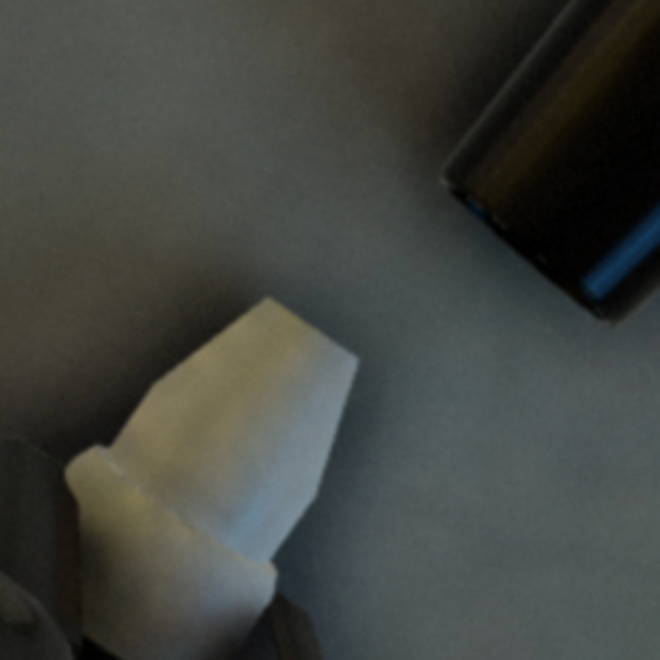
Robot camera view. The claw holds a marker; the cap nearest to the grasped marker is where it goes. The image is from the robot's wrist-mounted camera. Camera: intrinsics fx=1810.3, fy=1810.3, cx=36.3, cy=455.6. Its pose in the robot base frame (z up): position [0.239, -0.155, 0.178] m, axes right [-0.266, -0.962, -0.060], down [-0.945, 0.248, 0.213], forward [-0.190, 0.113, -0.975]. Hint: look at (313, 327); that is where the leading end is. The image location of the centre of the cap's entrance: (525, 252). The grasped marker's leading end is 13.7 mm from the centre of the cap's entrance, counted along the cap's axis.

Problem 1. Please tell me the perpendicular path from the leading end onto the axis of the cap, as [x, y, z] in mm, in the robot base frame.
[-5.8, -3.9, 3.5]

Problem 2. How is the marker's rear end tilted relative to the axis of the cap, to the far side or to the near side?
near side

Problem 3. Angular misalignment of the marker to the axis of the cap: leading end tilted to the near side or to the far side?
far side

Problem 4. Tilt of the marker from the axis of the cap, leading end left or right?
left

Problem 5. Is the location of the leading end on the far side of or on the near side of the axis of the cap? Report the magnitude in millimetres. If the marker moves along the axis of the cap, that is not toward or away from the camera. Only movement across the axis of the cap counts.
Hard to tell from this view: probably between 10.0 mm to the near side and 4.0 mm to the far side. I'd look again from closer, or from another side.

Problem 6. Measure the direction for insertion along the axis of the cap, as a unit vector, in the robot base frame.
[0.56, -0.83, 0.00]
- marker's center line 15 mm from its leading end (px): (195, 494)
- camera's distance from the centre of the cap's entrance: 13.2 cm
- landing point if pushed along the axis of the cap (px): (443, 183)
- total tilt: 7.4 degrees
